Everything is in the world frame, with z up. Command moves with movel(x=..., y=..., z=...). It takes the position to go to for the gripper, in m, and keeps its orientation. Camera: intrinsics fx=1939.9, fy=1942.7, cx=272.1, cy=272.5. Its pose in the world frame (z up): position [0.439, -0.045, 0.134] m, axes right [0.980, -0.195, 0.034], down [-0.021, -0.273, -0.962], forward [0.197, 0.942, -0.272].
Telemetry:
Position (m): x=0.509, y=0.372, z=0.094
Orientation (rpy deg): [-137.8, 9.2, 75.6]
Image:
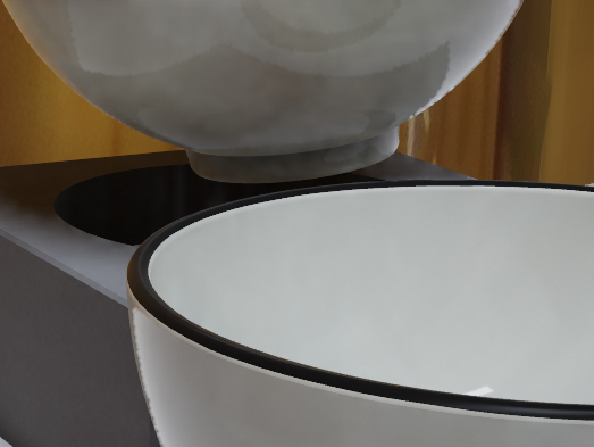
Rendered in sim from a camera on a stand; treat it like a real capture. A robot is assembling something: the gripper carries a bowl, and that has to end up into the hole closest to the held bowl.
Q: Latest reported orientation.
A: [-137.8, 9.2, 75.6]

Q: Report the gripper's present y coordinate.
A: 0.372

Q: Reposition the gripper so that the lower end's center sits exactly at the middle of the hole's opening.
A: movel(x=0.502, y=0.379, z=0.083)

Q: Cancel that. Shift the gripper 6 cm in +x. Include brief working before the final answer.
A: Now at x=0.509, y=0.372, z=0.094
Move by x=0.060, y=0.000, z=0.000
x: 0.509 + 0.060 = 0.569
y: 0.372 + 0.000 = 0.372
z: 0.094 + 0.000 = 0.094
=> movel(x=0.569, y=0.372, z=0.094)
